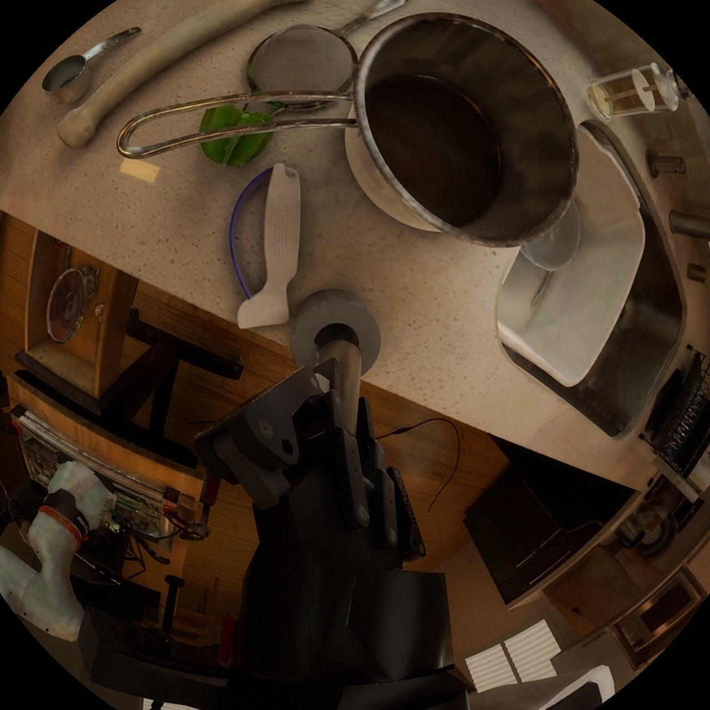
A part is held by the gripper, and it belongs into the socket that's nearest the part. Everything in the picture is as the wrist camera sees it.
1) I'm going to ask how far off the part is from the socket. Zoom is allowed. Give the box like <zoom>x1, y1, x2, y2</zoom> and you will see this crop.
<zoom>290, 290, 390, 390</zoom>
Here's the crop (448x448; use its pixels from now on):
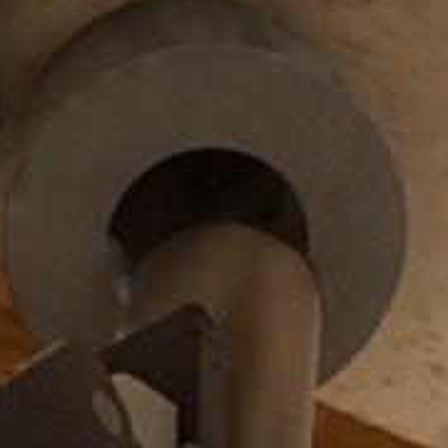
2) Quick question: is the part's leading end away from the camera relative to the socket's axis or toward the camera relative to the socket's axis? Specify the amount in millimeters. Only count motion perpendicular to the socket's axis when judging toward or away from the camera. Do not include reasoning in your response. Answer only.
away, 3.6 mm
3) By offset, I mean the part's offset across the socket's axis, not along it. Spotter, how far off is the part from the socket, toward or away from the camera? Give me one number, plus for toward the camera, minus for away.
-3.6 mm
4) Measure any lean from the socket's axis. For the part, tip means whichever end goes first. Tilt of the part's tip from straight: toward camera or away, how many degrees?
Toward, 8°
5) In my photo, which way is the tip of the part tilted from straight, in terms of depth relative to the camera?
Toward the camera
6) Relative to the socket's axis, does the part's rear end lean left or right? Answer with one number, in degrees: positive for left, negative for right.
15
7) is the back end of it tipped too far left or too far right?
left
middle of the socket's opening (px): (208, 246)
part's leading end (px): (226, 296)
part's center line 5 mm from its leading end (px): (223, 314)
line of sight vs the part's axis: 36°
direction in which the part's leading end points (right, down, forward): [0.07, -0.58, 0.81]
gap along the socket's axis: 14.9 mm
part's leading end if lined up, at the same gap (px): (217, 279)
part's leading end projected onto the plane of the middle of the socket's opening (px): (216, 263)
